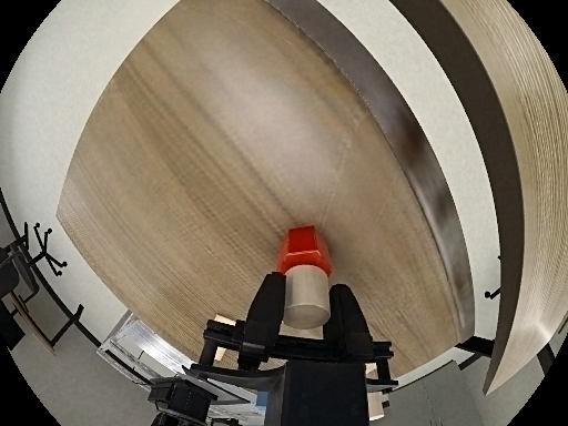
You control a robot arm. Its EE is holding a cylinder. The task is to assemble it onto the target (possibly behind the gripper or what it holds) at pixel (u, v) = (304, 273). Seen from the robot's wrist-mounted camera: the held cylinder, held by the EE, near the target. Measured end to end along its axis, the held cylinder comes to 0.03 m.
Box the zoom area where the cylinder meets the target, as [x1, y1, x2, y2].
[220, 200, 370, 350]
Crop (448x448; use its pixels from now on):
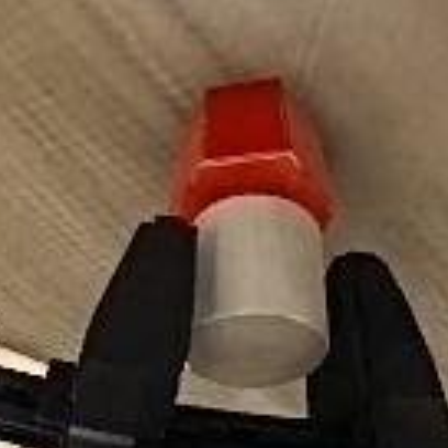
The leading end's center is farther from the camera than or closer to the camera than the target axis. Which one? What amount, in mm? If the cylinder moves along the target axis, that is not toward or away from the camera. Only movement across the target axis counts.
4.1 mm closer
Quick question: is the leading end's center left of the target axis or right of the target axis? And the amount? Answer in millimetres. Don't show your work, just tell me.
0.8 mm right
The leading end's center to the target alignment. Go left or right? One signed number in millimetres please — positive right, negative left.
-0.8
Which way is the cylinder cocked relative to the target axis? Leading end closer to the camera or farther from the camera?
closer
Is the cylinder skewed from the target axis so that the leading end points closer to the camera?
yes
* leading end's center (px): (254, 239)
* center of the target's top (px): (250, 221)
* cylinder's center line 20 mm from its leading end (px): (253, 313)
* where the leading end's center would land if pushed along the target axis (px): (253, 208)
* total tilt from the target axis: 10°
